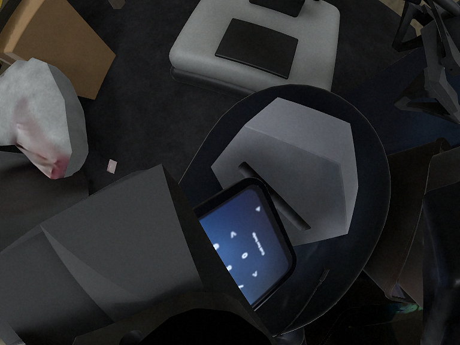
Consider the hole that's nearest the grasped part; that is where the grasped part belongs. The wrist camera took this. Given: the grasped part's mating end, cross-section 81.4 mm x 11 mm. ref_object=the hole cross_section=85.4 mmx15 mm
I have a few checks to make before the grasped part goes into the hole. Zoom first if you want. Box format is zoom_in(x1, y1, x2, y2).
zoom_in(200, 120, 400, 320)
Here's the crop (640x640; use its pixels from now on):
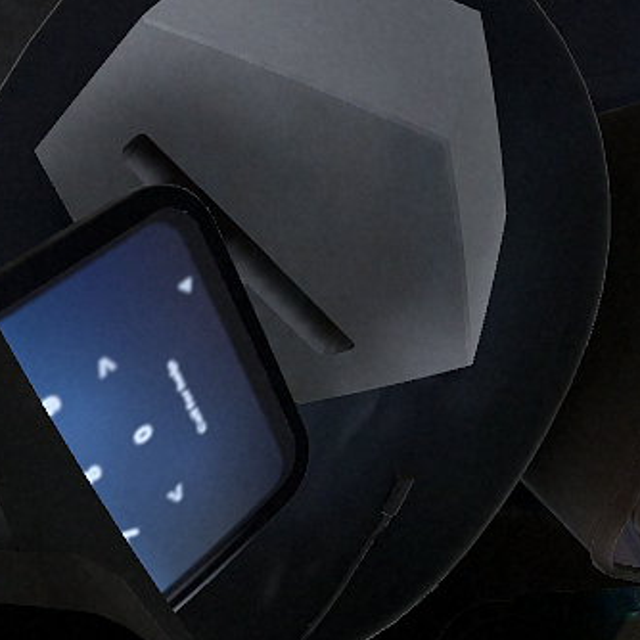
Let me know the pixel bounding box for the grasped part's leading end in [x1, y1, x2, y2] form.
[176, 192, 316, 444]
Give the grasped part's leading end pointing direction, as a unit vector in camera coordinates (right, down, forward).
[0.76, -0.43, 0.49]
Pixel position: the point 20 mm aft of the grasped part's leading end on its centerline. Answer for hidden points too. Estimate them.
[189, 383]
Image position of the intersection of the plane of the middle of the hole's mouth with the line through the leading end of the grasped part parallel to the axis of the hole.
[302, 239]
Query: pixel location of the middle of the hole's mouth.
[241, 254]
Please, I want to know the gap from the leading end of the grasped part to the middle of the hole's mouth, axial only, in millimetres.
29.8
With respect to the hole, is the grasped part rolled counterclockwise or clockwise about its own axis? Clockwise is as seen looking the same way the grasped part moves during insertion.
Clockwise
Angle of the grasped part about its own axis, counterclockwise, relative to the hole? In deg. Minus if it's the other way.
-15
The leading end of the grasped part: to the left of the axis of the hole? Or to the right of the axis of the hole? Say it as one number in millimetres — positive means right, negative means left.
11.9
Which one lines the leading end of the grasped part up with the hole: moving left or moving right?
Left
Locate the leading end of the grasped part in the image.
[252, 329]
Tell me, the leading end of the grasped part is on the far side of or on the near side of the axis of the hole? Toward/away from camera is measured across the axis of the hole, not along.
Near side
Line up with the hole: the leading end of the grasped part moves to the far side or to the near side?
Far side
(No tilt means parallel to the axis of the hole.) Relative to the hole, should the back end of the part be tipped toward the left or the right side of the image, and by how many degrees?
Toward the right side, 15 degrees
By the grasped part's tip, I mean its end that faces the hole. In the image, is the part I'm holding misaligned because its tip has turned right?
Yes
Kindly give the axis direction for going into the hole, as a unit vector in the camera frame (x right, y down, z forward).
[0.56, -0.59, 0.58]
